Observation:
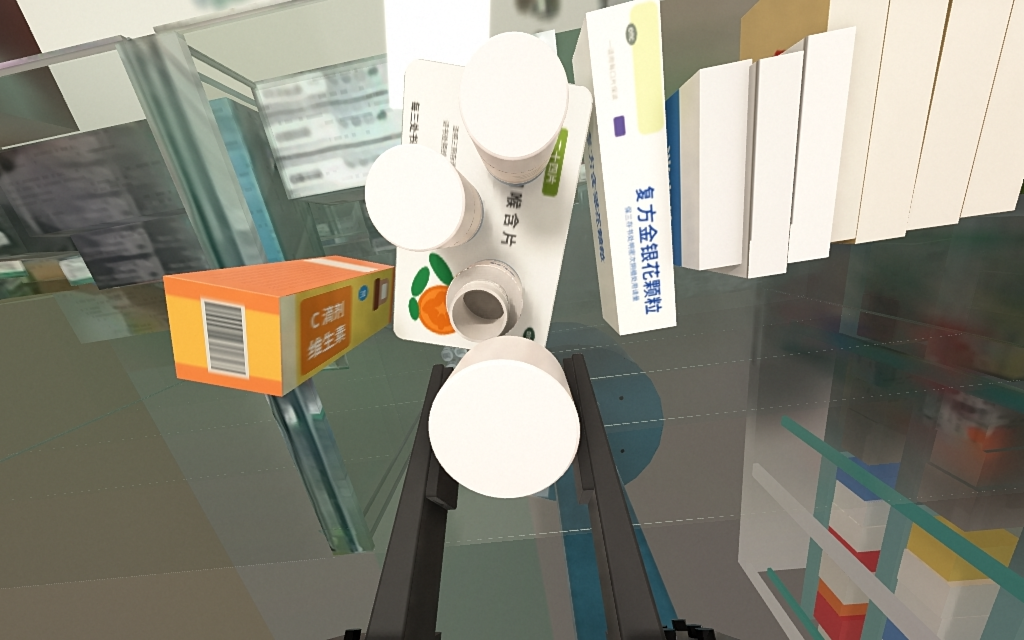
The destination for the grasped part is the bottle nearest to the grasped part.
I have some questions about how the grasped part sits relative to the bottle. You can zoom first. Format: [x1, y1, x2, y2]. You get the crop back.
[400, 180, 650, 430]
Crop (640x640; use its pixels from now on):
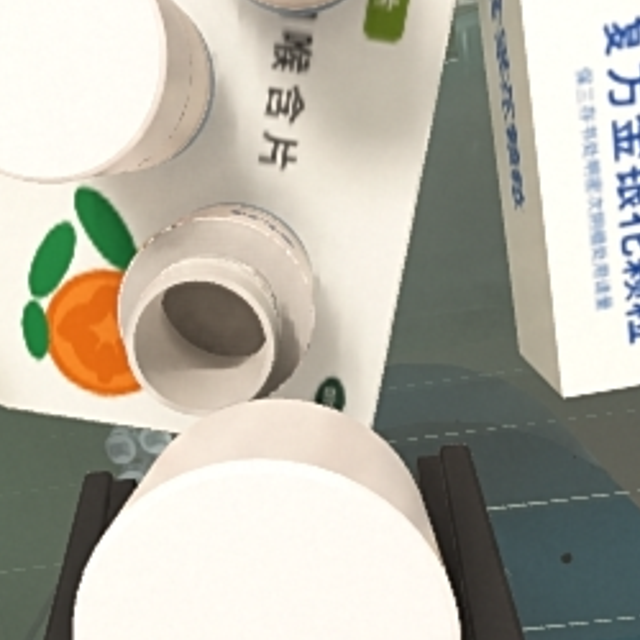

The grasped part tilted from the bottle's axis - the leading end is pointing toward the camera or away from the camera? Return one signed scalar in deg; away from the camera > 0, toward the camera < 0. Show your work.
If it were straight, the grasped part would be seen about 29° from end-on
It's seen about 24° from end-on
Its tail end leans 29 - 24 = 5° toward the camera, so its leading end points away from the camera
Answer: 5

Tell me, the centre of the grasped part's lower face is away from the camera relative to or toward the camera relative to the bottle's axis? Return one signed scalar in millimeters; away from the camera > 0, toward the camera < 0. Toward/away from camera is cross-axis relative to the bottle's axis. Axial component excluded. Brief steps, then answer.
Leading end at (279, 541), bottle at (199, 346)
Gap along the axis ≈ 35.6 mm
Pushed straight on, it lands at (287, 442)
Its miss has a component of 71.6 px away from the camera
Scale that way ≈ 5.31 px/mm
Offset = 71.6 / 5.31 = 13.5 mm
Answer: 13.5
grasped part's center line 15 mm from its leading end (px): (271, 595)
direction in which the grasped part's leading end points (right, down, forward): [0.05, -0.19, 0.98]
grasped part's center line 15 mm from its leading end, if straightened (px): (275, 605)
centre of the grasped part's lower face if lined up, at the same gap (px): (162, 417)
